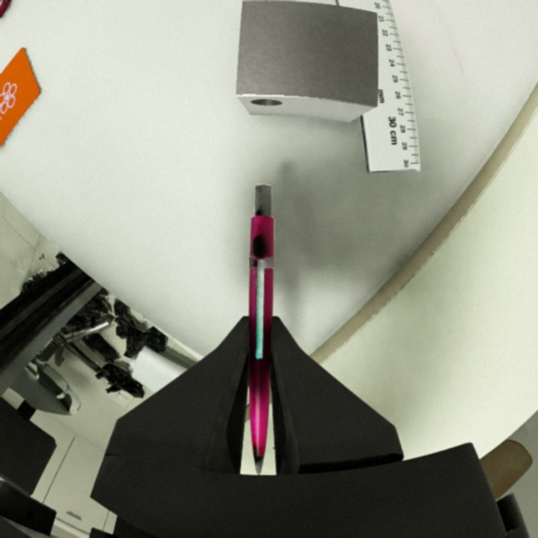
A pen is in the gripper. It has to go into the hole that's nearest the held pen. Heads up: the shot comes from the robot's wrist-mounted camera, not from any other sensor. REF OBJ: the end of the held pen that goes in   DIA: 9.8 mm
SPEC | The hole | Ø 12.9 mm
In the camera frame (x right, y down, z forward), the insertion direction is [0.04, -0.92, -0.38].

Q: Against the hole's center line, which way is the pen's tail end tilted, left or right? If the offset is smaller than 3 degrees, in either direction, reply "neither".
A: neither
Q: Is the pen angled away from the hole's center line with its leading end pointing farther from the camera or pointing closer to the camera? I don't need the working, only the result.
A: Farther
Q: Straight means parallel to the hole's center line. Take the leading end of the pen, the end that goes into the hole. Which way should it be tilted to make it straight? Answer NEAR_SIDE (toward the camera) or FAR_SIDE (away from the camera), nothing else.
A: NEAR_SIDE
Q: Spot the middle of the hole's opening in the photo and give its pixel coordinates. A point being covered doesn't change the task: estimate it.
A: x=266, y=102
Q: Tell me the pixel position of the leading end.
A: x=263, y=185
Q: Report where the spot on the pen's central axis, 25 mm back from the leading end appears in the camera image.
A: x=262, y=247
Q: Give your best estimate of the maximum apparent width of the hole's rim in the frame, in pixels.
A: 32
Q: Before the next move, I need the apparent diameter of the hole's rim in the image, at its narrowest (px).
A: 6
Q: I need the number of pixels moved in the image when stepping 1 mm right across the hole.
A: 2.5
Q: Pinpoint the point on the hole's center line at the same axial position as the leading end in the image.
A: x=262, y=184
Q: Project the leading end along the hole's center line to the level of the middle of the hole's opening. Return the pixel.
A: x=267, y=101
